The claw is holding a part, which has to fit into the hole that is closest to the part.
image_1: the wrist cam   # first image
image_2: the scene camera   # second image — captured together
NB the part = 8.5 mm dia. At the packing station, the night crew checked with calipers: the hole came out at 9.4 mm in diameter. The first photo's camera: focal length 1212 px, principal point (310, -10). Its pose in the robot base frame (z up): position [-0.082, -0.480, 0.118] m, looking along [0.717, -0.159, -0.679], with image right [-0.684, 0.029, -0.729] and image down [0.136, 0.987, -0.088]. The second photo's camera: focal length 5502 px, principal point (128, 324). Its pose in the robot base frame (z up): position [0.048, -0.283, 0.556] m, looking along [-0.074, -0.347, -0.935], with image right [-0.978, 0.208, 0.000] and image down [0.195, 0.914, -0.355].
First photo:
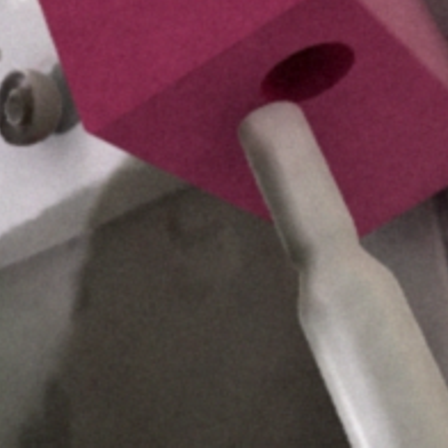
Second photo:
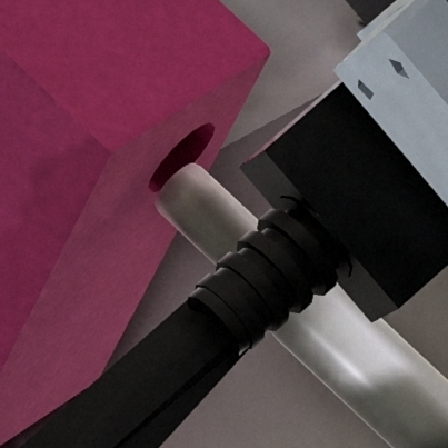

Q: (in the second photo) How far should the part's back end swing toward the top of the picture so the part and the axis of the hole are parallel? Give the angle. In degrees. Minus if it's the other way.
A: 0
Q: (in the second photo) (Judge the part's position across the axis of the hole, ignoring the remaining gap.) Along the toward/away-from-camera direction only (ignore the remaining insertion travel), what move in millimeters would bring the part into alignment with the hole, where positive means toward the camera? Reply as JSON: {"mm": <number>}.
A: {"mm": -4.3}
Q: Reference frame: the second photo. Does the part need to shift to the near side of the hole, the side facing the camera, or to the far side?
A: far
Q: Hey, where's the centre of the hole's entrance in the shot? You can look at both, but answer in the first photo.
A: (307, 74)
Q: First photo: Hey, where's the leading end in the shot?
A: (267, 118)
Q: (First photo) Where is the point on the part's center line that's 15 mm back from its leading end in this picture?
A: (333, 266)
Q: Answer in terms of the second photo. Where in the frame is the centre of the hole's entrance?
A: (181, 157)
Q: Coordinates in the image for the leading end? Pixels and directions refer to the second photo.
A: (173, 183)
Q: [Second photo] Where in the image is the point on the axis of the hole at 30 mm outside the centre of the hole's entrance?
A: (392, 357)
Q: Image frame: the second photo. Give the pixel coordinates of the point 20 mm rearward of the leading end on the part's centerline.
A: (315, 315)
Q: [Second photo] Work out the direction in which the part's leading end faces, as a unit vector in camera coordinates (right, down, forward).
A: [-0.70, -0.66, 0.27]
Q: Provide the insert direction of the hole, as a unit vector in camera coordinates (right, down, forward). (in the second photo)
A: [-0.70, -0.67, 0.25]
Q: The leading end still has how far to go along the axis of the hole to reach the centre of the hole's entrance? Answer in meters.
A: 0.0025 m
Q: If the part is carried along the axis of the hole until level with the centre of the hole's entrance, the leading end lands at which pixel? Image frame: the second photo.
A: (156, 167)
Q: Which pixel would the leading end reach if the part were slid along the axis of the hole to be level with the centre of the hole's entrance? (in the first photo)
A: (257, 96)
